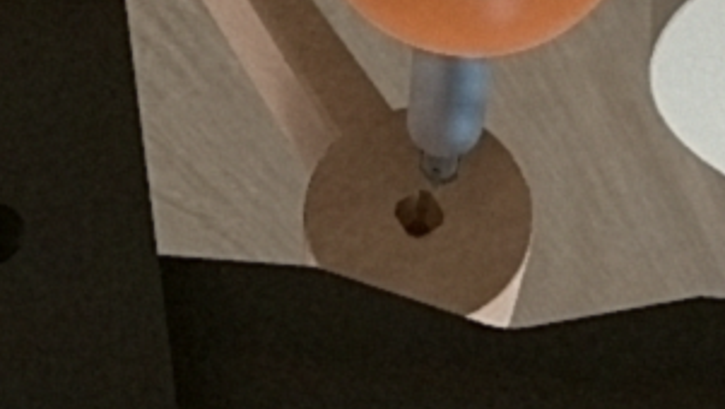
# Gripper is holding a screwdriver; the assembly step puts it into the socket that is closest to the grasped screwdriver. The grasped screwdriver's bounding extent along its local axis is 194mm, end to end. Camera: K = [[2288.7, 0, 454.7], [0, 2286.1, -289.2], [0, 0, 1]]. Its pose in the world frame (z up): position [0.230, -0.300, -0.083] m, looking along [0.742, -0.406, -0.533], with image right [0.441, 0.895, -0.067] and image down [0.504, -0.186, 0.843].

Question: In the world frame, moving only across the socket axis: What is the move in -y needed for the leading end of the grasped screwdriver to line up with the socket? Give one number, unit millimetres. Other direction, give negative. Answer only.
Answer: 1
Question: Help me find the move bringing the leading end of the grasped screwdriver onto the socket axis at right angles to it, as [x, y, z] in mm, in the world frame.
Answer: [-0.8, -1.5, 1.6]
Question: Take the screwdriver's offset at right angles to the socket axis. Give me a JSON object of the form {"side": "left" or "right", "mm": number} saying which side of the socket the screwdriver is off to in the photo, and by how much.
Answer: {"side": "right", "mm": 2}
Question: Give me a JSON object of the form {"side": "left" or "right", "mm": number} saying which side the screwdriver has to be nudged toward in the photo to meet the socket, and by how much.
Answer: {"side": "left", "mm": 2}
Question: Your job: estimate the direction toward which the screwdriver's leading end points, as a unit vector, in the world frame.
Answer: [0.87, -0.49, -0.02]
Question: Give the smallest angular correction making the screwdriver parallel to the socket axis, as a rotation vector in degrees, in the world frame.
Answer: [-1, -1, -1]
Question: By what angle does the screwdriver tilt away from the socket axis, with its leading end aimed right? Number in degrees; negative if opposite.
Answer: 1
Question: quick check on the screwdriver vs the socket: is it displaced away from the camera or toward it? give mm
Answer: away from the camera, 2 mm
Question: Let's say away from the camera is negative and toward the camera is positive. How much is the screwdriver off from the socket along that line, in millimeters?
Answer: -2 mm
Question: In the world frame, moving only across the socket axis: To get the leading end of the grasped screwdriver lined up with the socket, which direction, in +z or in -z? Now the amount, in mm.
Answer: +z, 2 mm
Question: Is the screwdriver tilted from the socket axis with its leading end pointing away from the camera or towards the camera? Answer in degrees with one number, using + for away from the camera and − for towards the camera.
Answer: 1
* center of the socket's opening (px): x=419, y=213
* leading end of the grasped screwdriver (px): x=437, y=182
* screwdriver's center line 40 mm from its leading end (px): x=454, y=49
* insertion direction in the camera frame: [-0.06, 0.53, 0.85]
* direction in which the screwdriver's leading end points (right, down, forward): [-0.05, 0.52, 0.86]
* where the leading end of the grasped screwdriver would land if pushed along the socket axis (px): x=434, y=202
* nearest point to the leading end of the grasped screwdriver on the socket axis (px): x=422, y=193
